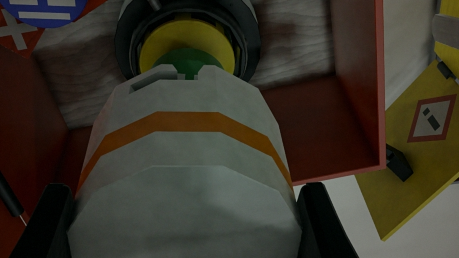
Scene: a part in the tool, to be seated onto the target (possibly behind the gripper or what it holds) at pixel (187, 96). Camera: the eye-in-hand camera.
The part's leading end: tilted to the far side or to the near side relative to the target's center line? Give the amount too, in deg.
near side, 1°
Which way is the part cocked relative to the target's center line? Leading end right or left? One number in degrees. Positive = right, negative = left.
0
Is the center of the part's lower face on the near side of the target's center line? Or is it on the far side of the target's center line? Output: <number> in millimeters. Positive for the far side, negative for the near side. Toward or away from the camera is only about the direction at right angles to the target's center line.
-1.6
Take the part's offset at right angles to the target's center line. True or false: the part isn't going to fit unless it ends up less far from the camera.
False
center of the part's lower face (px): (187, 142)
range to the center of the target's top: 20.6 cm
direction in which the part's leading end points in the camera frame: [-0.06, -0.60, 0.80]
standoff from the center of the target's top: 32.5 mm
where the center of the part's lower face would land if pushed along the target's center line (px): (186, 92)
